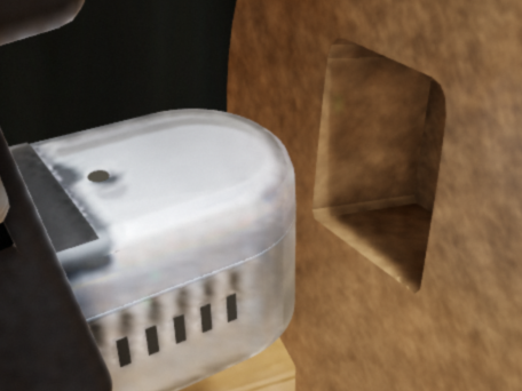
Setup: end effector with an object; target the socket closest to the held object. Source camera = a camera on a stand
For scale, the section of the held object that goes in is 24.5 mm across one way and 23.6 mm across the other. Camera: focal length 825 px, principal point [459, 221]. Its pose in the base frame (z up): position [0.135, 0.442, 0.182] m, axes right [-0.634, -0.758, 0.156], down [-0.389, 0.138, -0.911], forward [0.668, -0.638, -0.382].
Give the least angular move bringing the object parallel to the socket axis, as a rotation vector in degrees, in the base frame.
[11, 0, -2]

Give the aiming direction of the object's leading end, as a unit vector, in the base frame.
[0.03, -0.98, 0.18]

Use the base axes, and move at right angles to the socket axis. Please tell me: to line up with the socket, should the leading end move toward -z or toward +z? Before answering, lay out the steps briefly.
Move toward the bottom of the picture ≈ -4.9 mm, along [-0.42, 0.00, -0.91]
Move further from the camera ≈ -2.0 mm, along [0.91, 0.00, -0.42]
z: -4.9 × -0.91 + -2.0 × -0.42 = 5.3 mm
Answer: +z

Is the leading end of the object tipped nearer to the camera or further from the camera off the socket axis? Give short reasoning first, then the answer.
If it were straight, the object would be seen about 62° from end-on
It's seen about 66° from end-on
Its rear end leans 66 - 62 = 4° further from the camera, so its leading end points nearer to the camera
Answer: Nearer

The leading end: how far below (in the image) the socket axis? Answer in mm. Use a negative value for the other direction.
4.9

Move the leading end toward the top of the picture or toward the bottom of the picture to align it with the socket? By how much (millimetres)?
Up, 4.9 mm

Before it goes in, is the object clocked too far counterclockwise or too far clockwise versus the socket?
clockwise

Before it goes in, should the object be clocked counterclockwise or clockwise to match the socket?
counterclockwise

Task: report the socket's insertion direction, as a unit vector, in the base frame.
[0.00, -1.00, 0.00]

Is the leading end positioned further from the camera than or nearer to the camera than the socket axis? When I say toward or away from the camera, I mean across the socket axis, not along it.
Further

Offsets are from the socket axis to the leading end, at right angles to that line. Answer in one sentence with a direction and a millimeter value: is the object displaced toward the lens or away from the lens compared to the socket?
It is displaced 2.0 mm away from the lens.

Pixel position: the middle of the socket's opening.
[372, 159]

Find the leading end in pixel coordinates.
[281, 208]

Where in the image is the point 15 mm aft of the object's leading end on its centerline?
[171, 246]

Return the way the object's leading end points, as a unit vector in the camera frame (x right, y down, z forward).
[0.75, -0.31, 0.58]

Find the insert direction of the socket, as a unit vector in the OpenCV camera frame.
[0.76, -0.14, 0.64]

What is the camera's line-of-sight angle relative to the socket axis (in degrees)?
56°

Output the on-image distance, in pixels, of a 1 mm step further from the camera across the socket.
4.1

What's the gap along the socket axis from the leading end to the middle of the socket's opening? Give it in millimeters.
13.7 mm

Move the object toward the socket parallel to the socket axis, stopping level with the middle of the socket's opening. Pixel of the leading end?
[369, 195]
